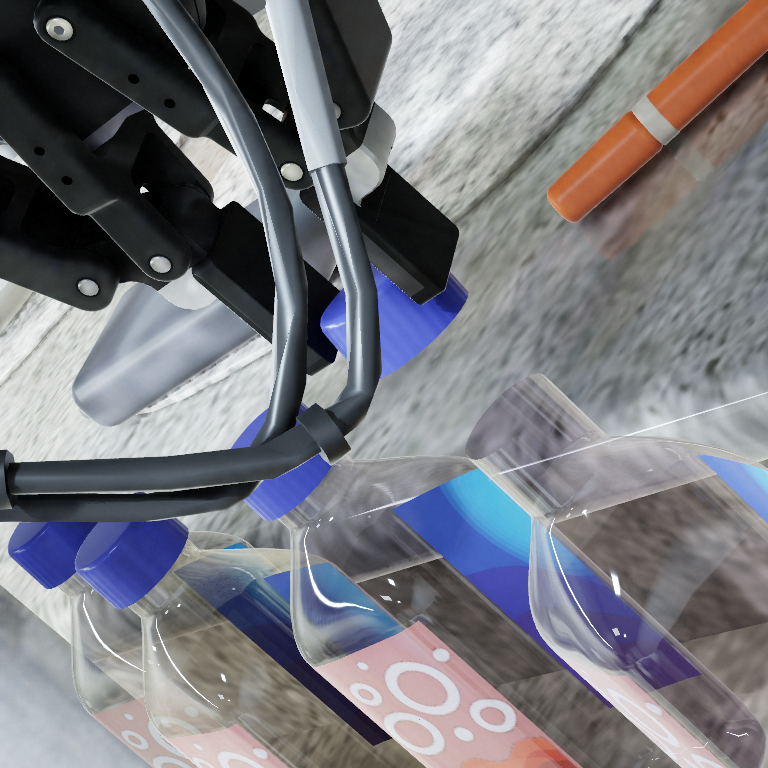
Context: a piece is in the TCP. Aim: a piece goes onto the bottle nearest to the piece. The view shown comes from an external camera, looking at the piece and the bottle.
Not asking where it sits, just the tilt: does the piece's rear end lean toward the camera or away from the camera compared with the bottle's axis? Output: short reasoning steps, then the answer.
Leading end at [416, 335]
10 mm back along its center line: [387, 302]
If it were straight, that would be at [385, 306]
The difference has a component of 1.2 px away from the camera
At about 1.31 px/mm, that's 1.2 / 1.31 = 0.9 mm
Its rear end leans asin(0.9 / 10) = 5° that way, so its leading end points toward the camera
Answer: away
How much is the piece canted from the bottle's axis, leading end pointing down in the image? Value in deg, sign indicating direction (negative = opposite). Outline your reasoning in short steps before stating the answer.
Leading end at [416, 335]
10 mm back along its center line: [387, 302]
If it were straight, that would be at [385, 306]
The difference has a component of 3.9 px up in the image
At about 4.47 px/mm, that's 3.9 / 4.47 = 0.9 mm
Its rear end leans asin(0.9 / 10) = 5° that way, so its leading end points down in the image
Answer: 5
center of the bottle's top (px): [506, 416]
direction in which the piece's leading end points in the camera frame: [0.65, 0.73, 0.22]
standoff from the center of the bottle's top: 29.1 mm
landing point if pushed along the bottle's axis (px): [504, 418]
